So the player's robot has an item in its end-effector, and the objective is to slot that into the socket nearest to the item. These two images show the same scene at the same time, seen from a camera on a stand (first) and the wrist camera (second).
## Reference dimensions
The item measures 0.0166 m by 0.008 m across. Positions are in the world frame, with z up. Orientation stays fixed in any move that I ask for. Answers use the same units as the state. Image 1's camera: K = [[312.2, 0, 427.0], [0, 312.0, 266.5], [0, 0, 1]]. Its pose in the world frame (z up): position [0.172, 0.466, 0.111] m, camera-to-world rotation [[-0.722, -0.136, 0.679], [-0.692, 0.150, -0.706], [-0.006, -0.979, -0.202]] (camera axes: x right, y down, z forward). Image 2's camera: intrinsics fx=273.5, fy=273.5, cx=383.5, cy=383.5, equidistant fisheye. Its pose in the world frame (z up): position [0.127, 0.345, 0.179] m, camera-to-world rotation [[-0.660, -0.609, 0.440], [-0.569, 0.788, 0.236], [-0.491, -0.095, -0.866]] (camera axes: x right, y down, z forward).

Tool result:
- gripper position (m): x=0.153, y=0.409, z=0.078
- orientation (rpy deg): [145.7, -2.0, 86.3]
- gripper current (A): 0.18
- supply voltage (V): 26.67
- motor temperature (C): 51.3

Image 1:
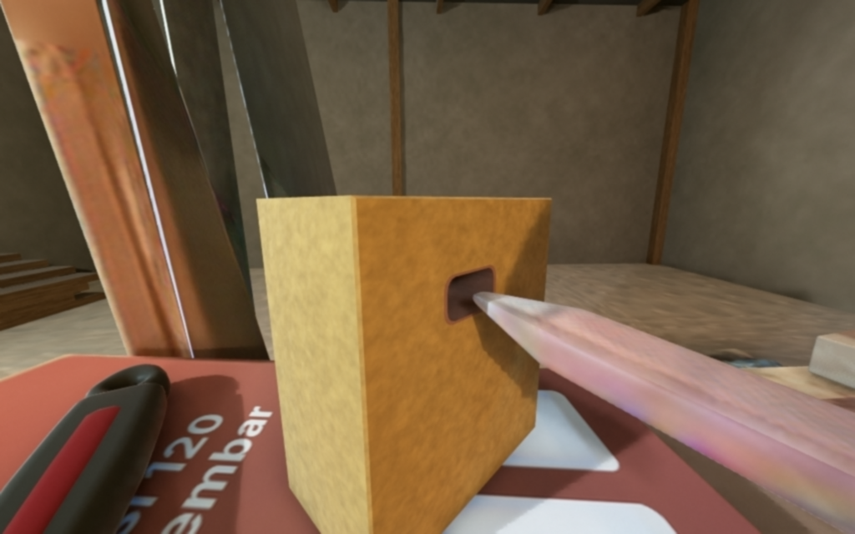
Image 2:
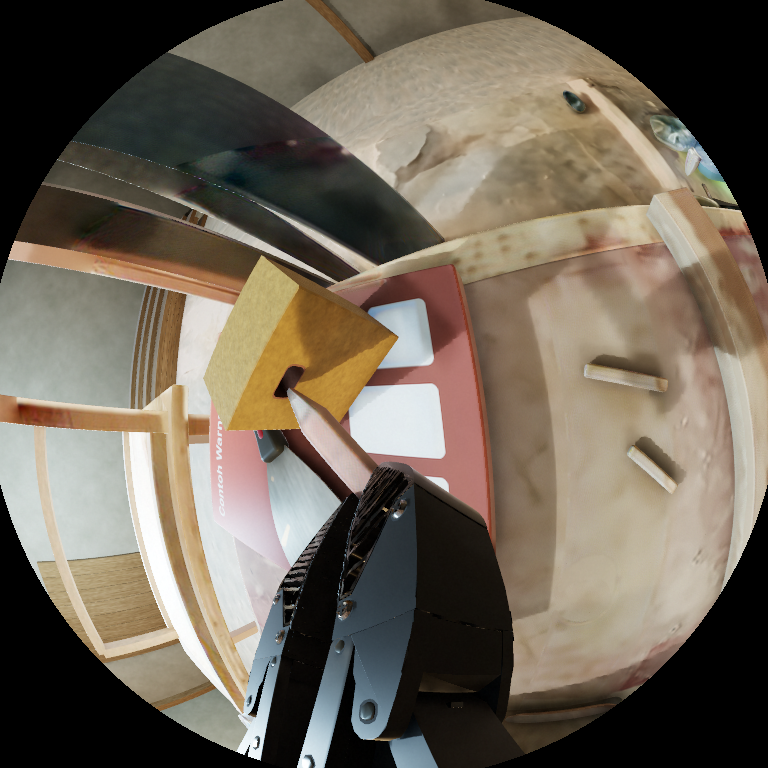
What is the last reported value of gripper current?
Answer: 0.18 A
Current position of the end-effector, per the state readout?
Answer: x=0.153, y=0.409, z=0.078
